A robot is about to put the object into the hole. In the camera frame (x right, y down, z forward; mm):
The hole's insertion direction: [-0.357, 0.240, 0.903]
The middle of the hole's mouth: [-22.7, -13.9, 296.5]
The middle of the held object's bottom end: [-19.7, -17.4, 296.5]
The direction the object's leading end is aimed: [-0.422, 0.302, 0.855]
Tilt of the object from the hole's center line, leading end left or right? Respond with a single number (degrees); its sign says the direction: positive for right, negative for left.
-4
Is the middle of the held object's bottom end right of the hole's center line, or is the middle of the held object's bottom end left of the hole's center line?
right
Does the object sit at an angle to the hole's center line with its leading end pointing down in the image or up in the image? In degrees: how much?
4 degrees down
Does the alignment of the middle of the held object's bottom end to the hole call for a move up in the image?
no
